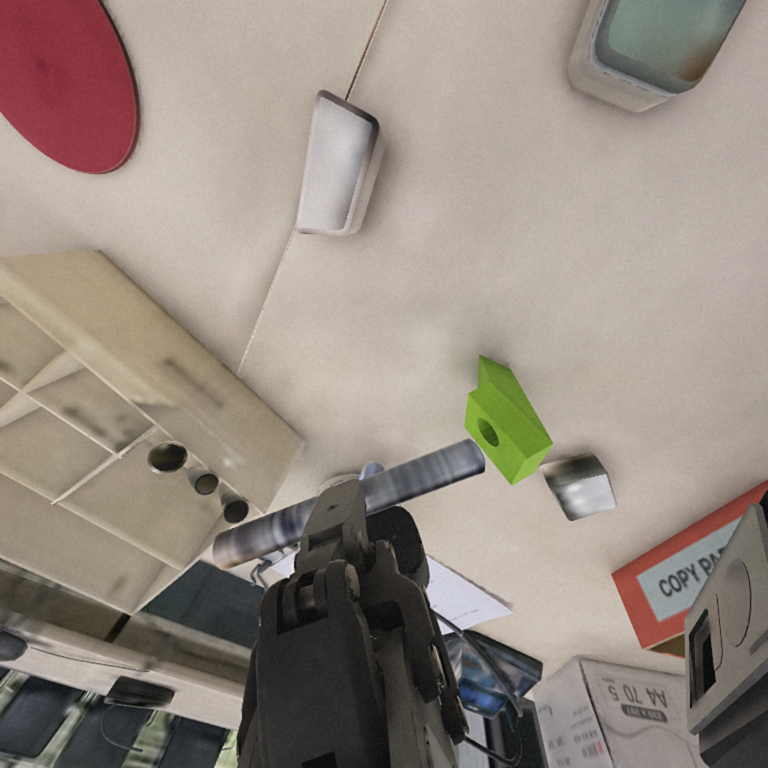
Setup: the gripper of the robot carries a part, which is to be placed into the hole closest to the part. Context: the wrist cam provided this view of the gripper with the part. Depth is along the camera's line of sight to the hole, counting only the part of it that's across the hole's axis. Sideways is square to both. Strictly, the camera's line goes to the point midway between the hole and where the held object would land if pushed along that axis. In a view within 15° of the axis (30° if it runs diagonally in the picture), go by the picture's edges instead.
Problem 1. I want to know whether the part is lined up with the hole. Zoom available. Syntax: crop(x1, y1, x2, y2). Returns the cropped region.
crop(350, 340, 580, 570)
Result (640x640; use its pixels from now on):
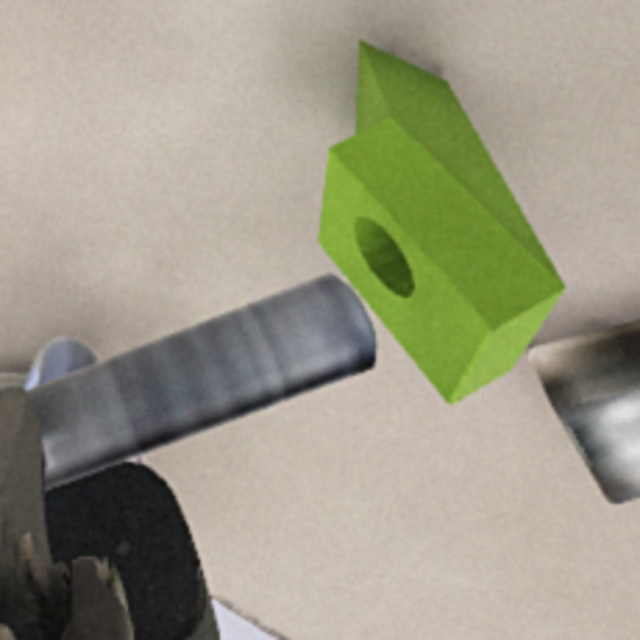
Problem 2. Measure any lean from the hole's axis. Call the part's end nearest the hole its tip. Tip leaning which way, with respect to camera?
Toward the camera.
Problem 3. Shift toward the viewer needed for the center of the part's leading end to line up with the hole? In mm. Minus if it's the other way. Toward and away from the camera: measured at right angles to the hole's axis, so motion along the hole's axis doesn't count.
-16.1
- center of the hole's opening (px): (382, 256)
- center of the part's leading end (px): (358, 316)
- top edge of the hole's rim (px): (356, 217)
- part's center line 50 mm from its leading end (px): (114, 409)
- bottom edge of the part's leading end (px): (380, 361)
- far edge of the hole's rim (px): (368, 265)
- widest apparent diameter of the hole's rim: 95 px
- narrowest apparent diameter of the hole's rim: 36 px
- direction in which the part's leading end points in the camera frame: [0.94, -0.34, 0.04]
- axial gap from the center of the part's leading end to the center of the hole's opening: 17.4 mm
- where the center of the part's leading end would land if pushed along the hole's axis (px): (433, 274)
